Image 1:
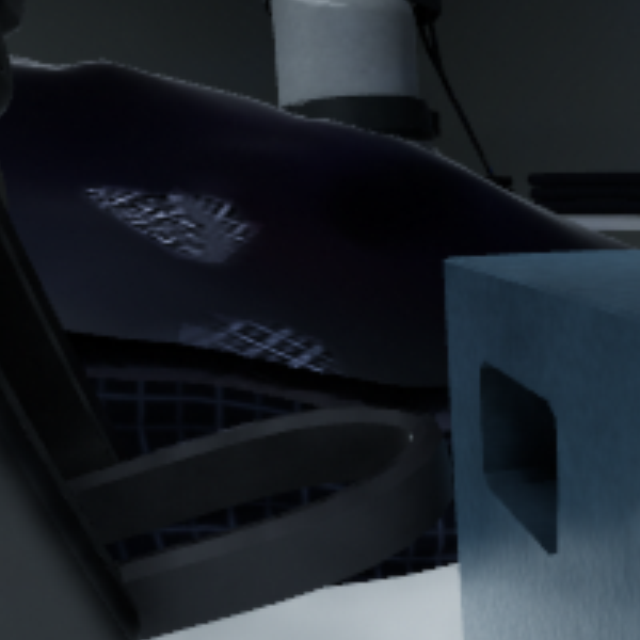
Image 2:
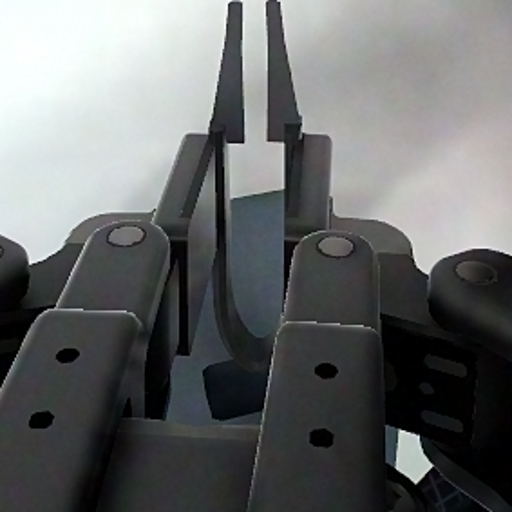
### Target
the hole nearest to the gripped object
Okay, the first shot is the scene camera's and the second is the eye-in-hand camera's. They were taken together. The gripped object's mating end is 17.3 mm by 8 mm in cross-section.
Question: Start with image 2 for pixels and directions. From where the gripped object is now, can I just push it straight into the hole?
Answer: No. Swing the gripped object's rear end 9.1° toward the camera, pivoting on its leading end. Twist it 19.7° counterclockwise, as seen from its rear end. Then slide it straight in.
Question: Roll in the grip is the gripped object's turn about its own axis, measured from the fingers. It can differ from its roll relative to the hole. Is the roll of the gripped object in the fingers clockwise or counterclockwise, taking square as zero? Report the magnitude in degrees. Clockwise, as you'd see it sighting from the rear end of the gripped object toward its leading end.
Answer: Clockwise, 0.6°
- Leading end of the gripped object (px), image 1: [446, 456]
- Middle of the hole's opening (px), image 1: [514, 450]
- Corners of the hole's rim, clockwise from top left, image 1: [478, 356], [557, 407], [558, 565], [483, 482]
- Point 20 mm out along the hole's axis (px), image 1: [290, 478]
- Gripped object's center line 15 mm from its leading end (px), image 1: [280, 502]
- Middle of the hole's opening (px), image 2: [259, 381]
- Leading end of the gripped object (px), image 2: [258, 361]
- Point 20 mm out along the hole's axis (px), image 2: [259, 310]
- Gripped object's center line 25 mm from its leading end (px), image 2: [257, 254]
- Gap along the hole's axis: 6.3 mm
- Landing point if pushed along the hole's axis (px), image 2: [258, 382]
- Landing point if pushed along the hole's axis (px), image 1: [515, 448]
